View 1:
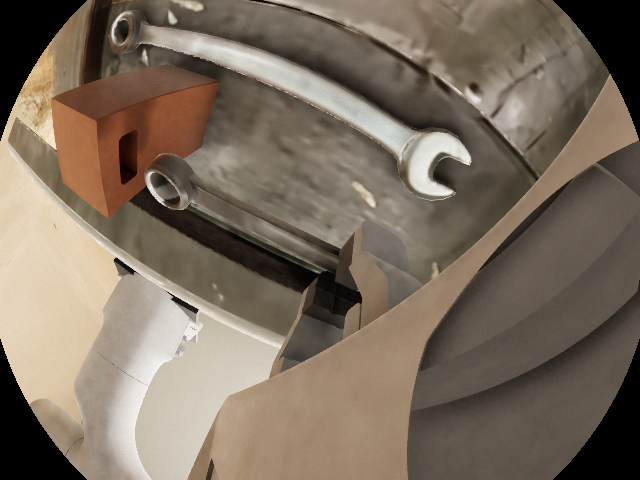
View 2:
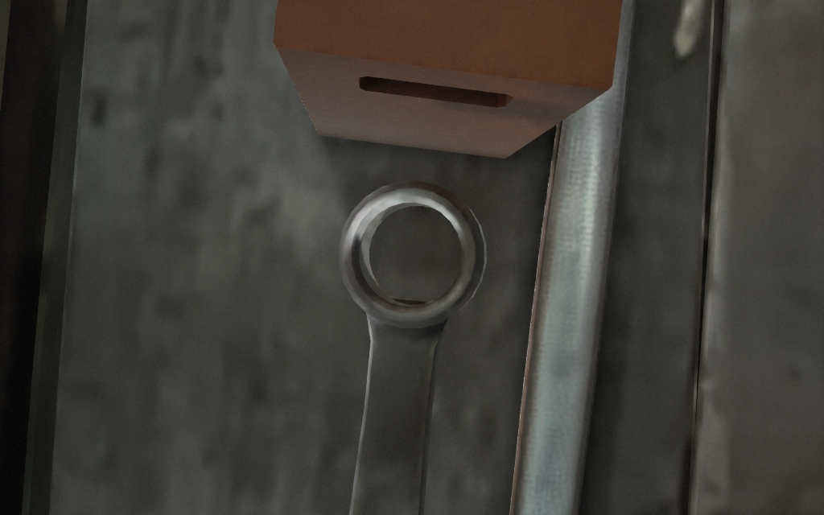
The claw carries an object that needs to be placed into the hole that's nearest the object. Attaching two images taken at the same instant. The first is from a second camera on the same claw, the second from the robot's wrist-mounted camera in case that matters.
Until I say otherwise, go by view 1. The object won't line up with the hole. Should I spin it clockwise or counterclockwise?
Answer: Spin it 12° clockwise.
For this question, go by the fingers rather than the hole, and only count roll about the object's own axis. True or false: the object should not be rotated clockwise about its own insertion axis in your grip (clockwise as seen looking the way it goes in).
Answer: False
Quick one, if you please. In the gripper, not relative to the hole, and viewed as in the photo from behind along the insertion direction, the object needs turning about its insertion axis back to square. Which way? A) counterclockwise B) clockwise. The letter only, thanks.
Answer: B
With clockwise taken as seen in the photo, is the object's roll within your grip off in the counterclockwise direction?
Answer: Yes
